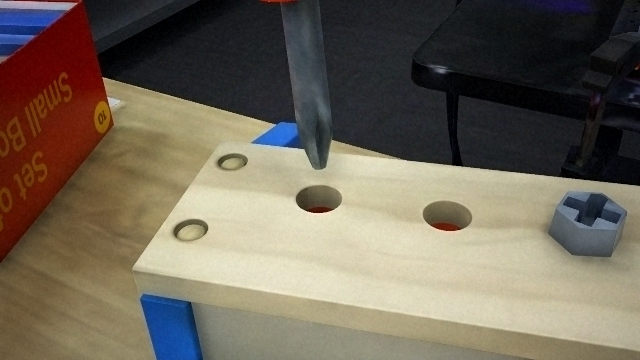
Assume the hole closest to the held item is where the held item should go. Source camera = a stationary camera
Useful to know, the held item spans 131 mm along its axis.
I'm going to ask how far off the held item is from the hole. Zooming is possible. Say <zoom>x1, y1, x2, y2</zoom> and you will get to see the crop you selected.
<zoom>240, 80, 430, 270</zoom>
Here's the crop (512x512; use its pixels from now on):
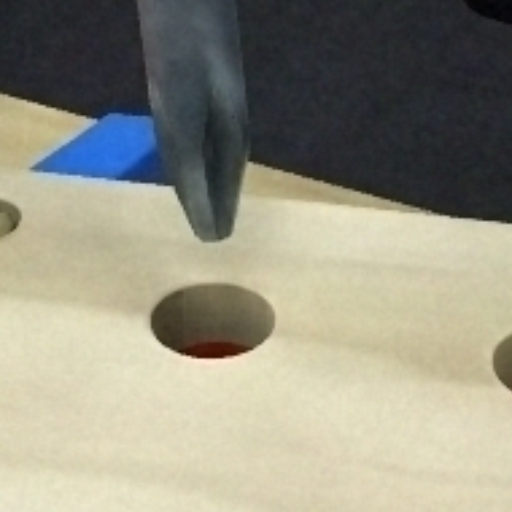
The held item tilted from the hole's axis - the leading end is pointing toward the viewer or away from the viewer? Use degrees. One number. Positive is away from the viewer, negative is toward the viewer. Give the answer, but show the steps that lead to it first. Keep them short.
If it were straight, the held item would be seen about 55° from end-on
It's seen about 64° from end-on
Its tail end leans 64 - 55 = 9° away from the viewer, so its leading end points toward the viewer
So: -9
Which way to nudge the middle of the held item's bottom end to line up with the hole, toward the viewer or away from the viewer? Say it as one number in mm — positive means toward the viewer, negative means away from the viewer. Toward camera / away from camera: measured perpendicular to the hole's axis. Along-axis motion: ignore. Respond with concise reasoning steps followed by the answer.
Leading end at [214, 236], hole at [213, 318]
Gap along the axis ≈ 13.6 mm
Pushed straight in, it lands at [218, 331]
Its miss has a component of 13.2 px toward the viewer
Scale that way ≈ 5.18 px/mm
Offset = 13.2 / 5.18 = 2.5 mm
So: -2.5
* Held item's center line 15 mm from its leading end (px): [199, 113]
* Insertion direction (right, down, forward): [0.03, 0.81, 0.58]
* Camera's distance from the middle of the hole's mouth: 20.4 cm
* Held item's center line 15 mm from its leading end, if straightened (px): [210, 121]
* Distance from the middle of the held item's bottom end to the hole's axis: 2.6 mm
